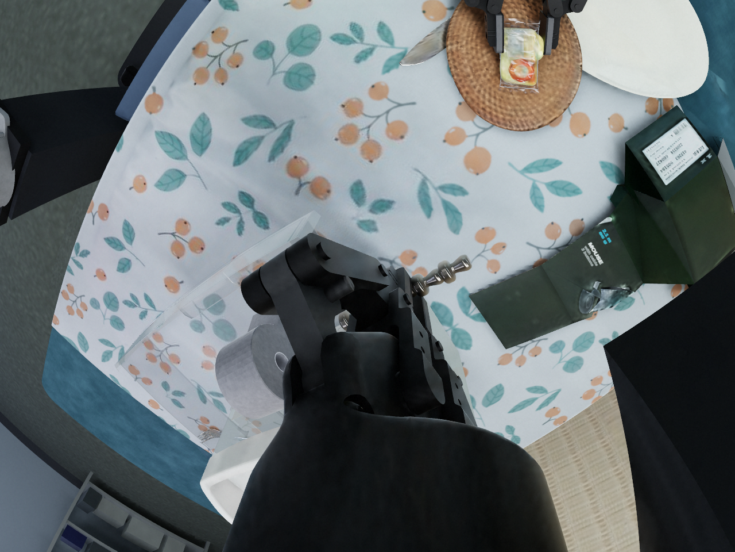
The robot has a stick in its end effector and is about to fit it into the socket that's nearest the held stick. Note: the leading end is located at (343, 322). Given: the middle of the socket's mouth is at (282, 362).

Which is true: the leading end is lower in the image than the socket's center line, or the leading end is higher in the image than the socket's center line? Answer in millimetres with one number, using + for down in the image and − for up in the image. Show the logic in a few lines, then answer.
Leading end at (343, 322), socket at (282, 362)
Gap along the axis ≈ 49.8 mm
Pushed straight in, it lands at (279, 356)
Its miss has a component of 6.8 px up in the image
Scale that way ≈ 1.6 px/mm
Offset = 6.8 / 1.6 = 4.2 mm
Answer: -4.2

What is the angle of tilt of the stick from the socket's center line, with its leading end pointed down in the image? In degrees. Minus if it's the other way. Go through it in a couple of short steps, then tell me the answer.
Leading end at (343, 322)
50 mm back along its center line: (420, 285)
If it were straight, that would be at (420, 281)
The difference has a component of 3.2 px down in the image
At about 1.91 px/mm, that's 3.2 / 1.91 = 1.7 mm
Its rear end leans asin(1.7 / 50) = 2° that way, so its leading end points up in the image
Answer: -2

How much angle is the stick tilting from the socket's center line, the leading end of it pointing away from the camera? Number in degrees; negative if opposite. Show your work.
If it were straight, the stick would be seen about 67° from end-on
It's seen about 61° from end-on
Its rear end leans 67 - 61 = 6° closer to the camera, so its leading end points farther from the camera
Answer: 6
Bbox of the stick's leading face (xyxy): [337, 313, 350, 332]
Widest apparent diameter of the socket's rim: 20 px
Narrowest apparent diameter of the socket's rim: 11 px
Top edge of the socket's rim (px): (277, 353)
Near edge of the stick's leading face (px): (338, 324)
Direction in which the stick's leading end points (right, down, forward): [-0.81, 0.44, 0.39]
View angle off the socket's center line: 56°
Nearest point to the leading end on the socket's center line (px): (347, 329)
